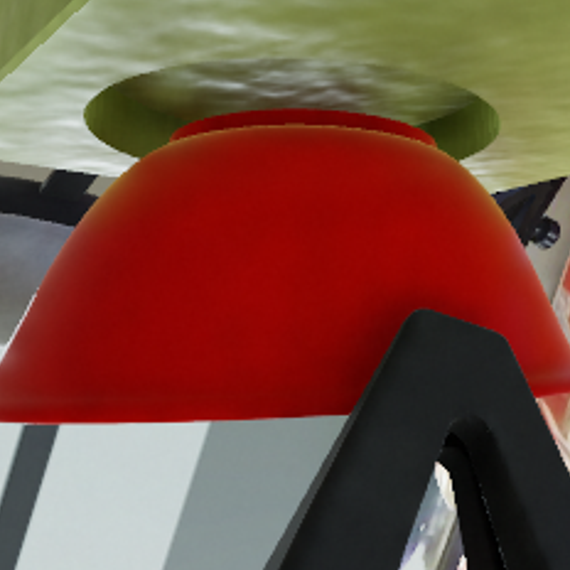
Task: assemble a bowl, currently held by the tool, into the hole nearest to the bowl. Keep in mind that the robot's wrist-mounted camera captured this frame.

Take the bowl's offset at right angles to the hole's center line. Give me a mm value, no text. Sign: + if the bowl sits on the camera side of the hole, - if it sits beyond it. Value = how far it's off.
-6.7

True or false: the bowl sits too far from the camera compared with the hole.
True

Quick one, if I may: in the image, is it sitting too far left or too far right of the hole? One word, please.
right

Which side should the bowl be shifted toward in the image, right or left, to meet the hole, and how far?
Left, 0.8 mm

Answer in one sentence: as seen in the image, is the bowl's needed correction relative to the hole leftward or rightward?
Its needed correction is leftward.
